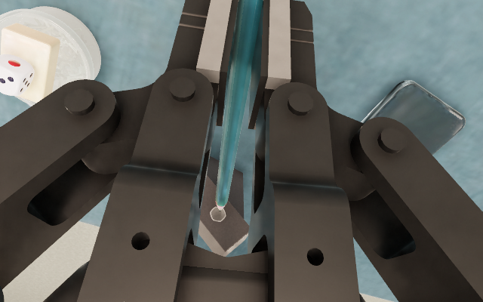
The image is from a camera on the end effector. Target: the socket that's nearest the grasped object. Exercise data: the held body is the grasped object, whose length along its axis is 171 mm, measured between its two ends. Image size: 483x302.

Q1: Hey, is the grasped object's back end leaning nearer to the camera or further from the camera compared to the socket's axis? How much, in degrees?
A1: 1° further

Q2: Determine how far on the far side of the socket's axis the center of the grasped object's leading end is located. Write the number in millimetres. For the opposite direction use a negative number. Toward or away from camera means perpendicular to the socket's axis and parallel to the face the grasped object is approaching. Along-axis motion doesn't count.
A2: 0.3

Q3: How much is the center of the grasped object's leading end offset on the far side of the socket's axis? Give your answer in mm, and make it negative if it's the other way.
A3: 0.3

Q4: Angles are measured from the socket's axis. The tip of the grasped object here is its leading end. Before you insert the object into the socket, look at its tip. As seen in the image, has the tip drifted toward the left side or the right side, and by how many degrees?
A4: The right side, 4 degrees

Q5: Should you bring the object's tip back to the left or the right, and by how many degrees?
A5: The left, 4°
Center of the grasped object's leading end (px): x=219, y=211
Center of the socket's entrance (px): x=218, y=214
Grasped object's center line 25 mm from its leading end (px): x=222, y=194
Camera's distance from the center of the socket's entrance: 21.3 cm
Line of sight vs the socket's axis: 20°
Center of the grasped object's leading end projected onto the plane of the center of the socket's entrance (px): x=218, y=213
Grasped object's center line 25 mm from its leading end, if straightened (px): x=224, y=196
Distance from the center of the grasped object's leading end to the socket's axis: 0.6 mm
